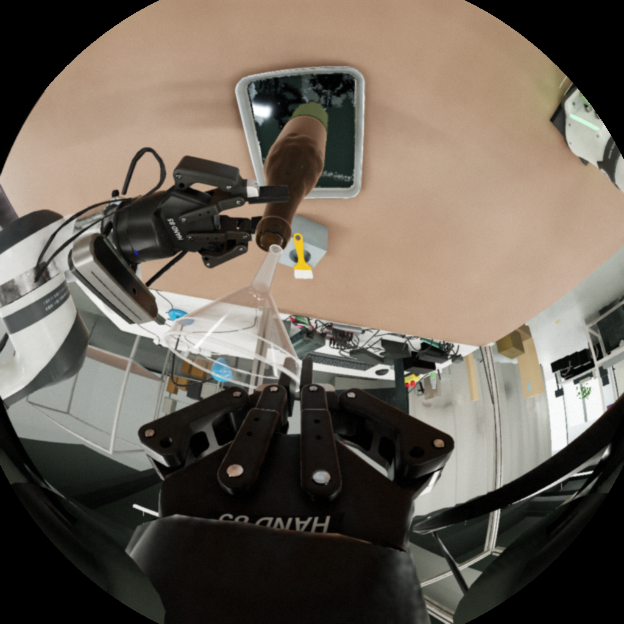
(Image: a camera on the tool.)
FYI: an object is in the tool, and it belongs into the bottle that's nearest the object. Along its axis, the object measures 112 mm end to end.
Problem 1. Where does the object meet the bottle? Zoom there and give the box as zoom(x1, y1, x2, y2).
zoom(220, 200, 320, 300)
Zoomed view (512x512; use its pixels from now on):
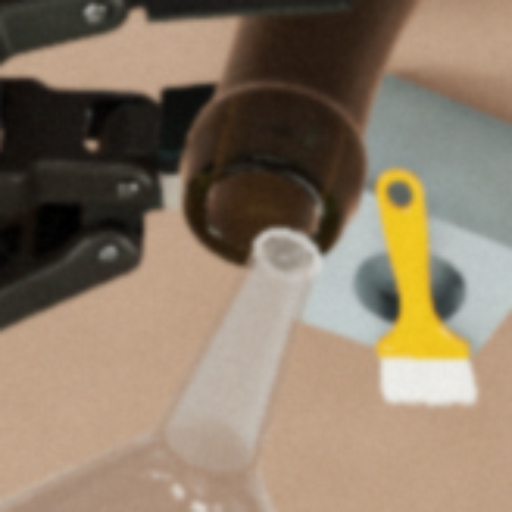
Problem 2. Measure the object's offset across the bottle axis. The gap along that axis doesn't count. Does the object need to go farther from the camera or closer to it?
Closer to the camera, by 2.9 mm.
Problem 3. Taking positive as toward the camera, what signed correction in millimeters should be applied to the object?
+2.9 mm
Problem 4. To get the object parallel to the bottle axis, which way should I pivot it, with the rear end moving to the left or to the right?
Right
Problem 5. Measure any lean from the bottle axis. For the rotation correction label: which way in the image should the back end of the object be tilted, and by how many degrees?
Right, 8°
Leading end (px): [288, 252]
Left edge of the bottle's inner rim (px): [204, 203]
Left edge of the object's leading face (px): [255, 240]
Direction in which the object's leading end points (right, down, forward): [0.21, -0.84, 0.51]
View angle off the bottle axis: 45°
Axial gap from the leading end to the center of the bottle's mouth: 4.0 mm
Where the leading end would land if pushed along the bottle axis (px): [292, 236]
